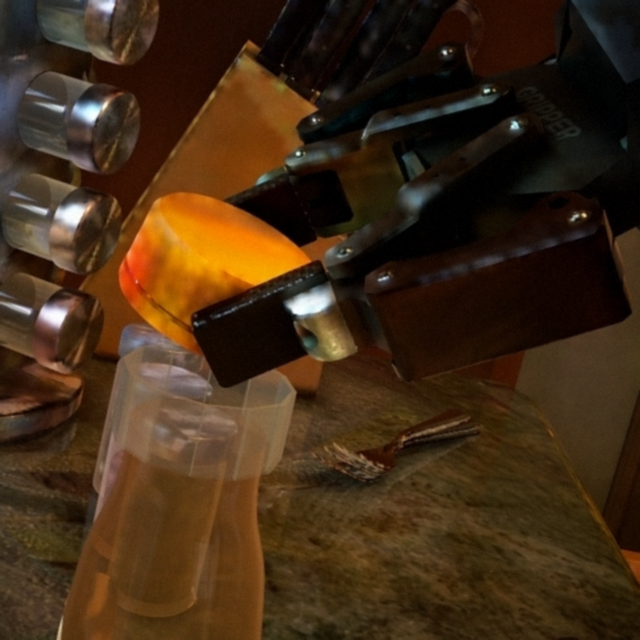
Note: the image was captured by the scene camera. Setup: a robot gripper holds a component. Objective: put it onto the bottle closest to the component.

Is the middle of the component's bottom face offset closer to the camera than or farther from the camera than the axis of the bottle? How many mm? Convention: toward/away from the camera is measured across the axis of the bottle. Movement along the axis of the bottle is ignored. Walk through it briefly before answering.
Bottom at [203, 313], bottle at [210, 374]
Gap along the axis ≈ 13.3 mm
Pushed straight on, it lands at [194, 358]
Its miss has a component of 12.8 px farther from the camera
Scale that way ≈ 1.19 px/mm
Offset = 12.8 / 1.19 = 10.8 mm
Answer: farther, 10.8 mm
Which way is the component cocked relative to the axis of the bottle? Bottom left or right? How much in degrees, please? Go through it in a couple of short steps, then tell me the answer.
Bottom at [203, 313]
20 mm back along its center line: [235, 254]
If it were straight, that would be at [217, 245]
The difference has a component of 19.9 px right
At about 3.68 px/mm, that's 19.9 / 3.68 = 5.4 mm
Its rear end leans asin(5.4 / 20) = 16° that way, so its bottom points left
Answer: left, 16 deg
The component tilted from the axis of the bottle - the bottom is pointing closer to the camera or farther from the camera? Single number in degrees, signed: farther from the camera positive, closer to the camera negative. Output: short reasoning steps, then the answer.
If it were straight, the component would be seen about 73° from end-on
It's seen about 67° from end-on
Its rear end leans 73 - 67 = 6° closer to the camera, so its bottom points farther from the camera
Answer: 6
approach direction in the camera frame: [-0.22, 0.94, 0.28]
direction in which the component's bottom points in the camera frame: [-0.47, 0.81, 0.35]
